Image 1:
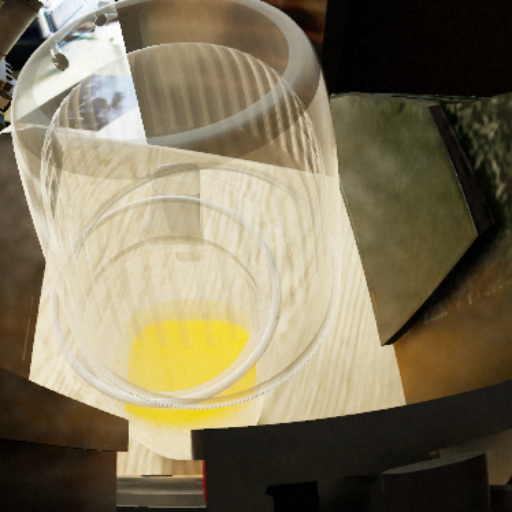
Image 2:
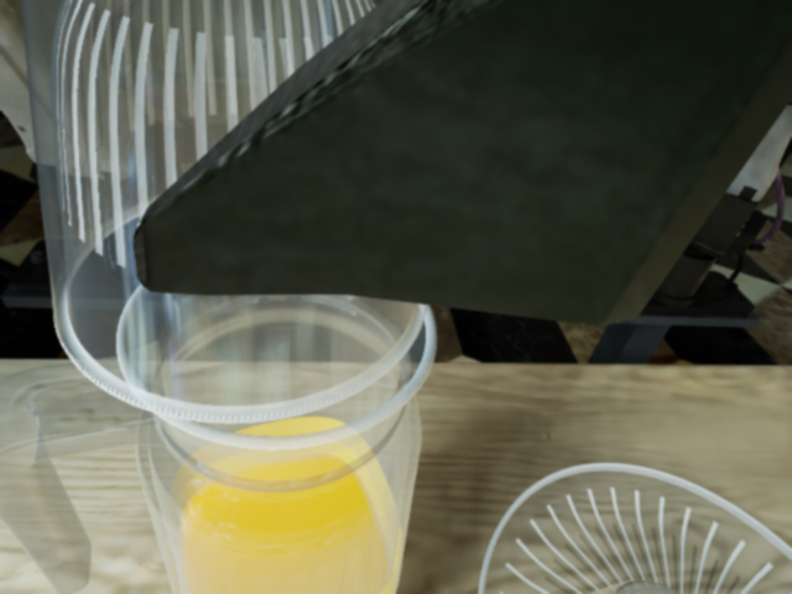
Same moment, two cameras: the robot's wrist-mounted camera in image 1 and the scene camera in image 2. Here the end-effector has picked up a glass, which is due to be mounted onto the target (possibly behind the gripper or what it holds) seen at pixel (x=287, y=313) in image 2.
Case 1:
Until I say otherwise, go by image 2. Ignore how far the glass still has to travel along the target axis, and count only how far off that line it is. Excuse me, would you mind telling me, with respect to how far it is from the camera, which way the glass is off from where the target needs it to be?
Too far from the camera

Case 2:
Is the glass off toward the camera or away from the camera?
away from the camera

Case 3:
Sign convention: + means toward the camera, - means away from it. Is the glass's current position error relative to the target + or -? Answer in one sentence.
The error is -.

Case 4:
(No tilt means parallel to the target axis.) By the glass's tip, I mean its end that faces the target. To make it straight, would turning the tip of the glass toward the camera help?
Yes

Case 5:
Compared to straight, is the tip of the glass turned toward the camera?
No

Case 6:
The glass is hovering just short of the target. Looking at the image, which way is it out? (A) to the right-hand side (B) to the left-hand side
B

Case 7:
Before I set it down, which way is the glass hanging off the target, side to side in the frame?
Left

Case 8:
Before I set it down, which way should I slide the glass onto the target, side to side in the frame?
Right
